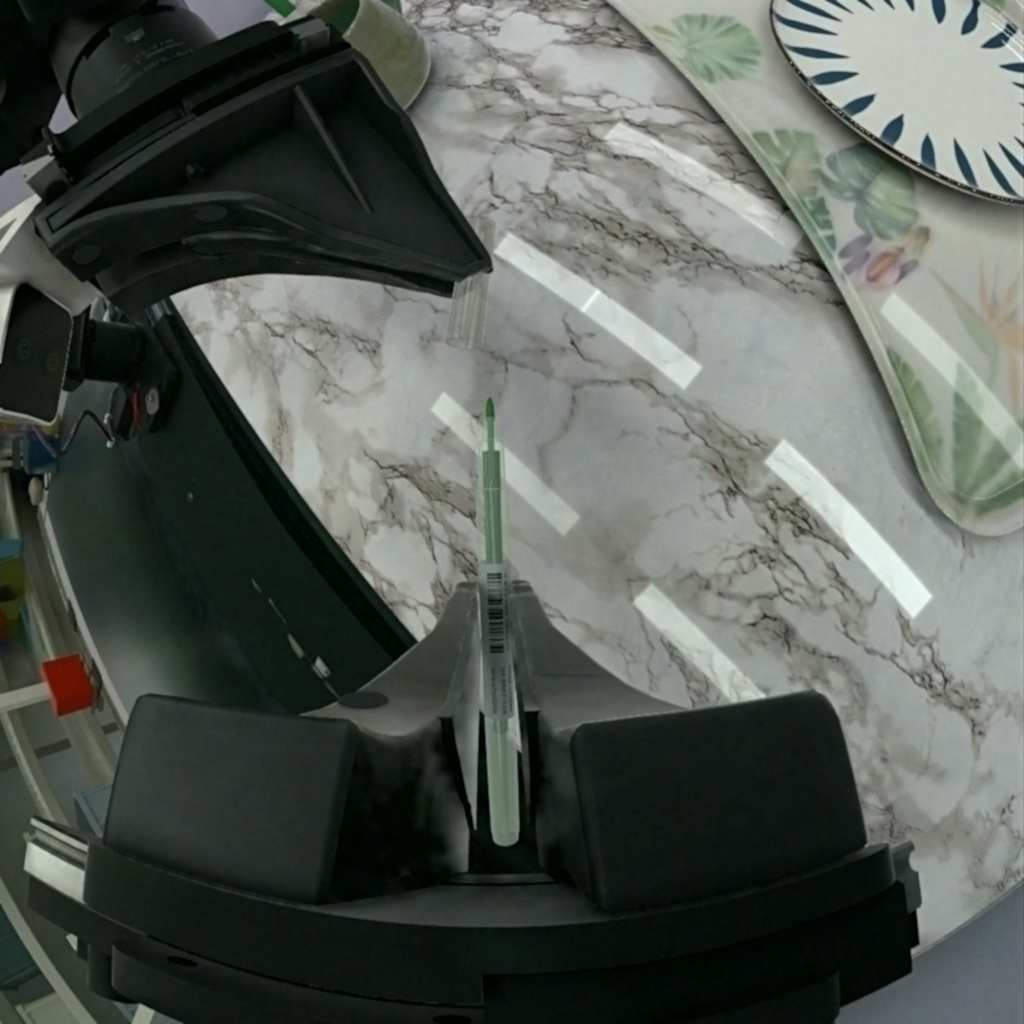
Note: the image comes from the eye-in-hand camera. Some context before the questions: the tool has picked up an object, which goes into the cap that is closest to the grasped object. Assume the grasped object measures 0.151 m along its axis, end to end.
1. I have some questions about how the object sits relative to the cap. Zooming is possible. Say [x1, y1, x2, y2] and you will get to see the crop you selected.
[400, 300, 580, 480]
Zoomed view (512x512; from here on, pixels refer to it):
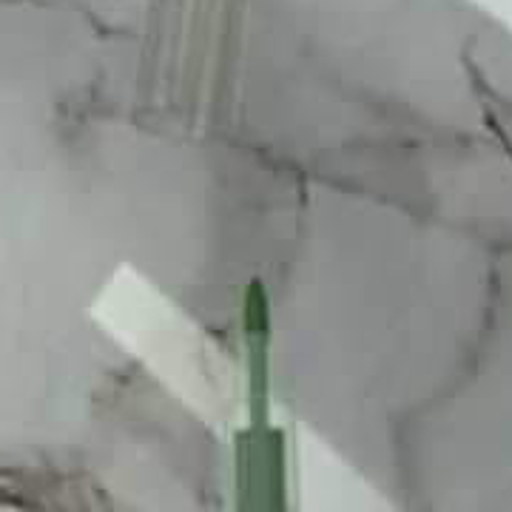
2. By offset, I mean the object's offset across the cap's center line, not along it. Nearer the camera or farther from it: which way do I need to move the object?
Nearer the camera.
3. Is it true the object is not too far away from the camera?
No
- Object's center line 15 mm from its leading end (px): (259, 420)
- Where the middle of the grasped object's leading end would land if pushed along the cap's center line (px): (268, 162)
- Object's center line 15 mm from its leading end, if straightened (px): (239, 418)
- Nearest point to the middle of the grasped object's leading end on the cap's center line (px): (164, 245)
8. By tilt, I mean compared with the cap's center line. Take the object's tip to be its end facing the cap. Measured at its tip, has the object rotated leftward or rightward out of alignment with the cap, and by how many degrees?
Leftward, 8°
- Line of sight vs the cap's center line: 71°
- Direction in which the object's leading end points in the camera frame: [-0.03, -1.00, -0.06]
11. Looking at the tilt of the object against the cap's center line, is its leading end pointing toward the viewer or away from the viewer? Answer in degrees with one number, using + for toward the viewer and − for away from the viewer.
3
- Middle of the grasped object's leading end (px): (255, 276)
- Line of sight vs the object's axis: 80°
